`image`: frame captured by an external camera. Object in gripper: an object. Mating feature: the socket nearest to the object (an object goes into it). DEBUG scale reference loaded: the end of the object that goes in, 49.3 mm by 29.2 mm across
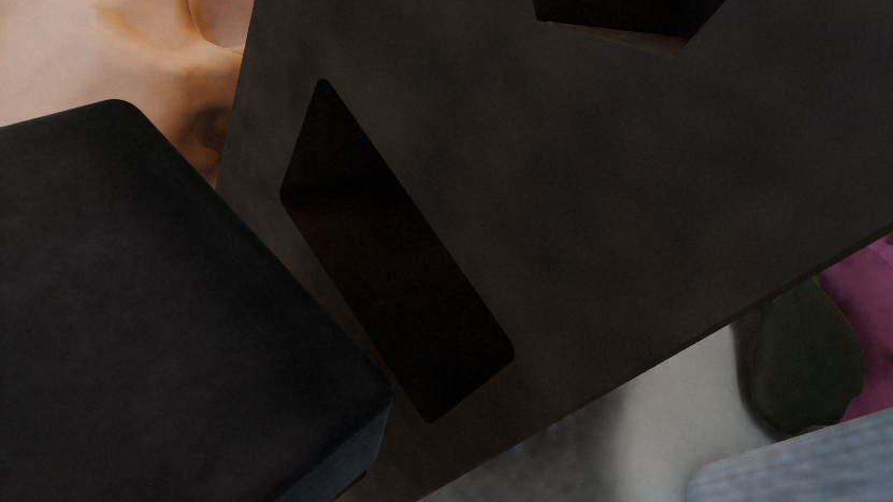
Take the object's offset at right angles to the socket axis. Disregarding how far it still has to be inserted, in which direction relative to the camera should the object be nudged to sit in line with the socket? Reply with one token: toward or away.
away
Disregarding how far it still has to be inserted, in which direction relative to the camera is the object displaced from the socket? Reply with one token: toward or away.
toward
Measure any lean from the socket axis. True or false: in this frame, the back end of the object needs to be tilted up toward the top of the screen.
True
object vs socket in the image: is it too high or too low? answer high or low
high
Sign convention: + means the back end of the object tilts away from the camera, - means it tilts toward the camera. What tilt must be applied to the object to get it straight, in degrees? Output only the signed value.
-8
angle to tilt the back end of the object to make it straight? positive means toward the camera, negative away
+8°
